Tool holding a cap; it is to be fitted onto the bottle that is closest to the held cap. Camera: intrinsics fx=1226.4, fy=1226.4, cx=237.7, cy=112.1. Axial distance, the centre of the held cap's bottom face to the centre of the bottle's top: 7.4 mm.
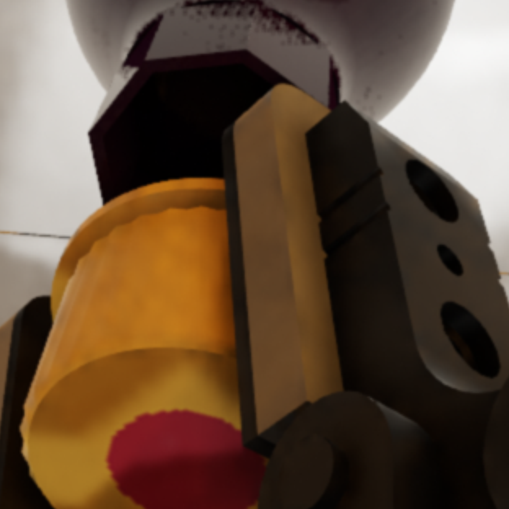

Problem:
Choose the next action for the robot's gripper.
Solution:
Swing the cap's tail end 9° nearer to the camera, pivoting on its leading end. Shift the cap 3.0 mm to the left and 12.2 mm nearer to the camera. Then guide it straight on.
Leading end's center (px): (217, 313)
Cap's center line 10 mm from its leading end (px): (203, 385)
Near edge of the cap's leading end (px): (243, 182)
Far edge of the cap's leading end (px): (194, 426)
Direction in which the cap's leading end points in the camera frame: [0.11, -0.53, 0.84]
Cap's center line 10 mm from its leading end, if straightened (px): (206, 372)
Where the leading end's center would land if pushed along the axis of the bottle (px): (223, 274)
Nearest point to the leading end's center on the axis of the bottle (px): (207, 201)
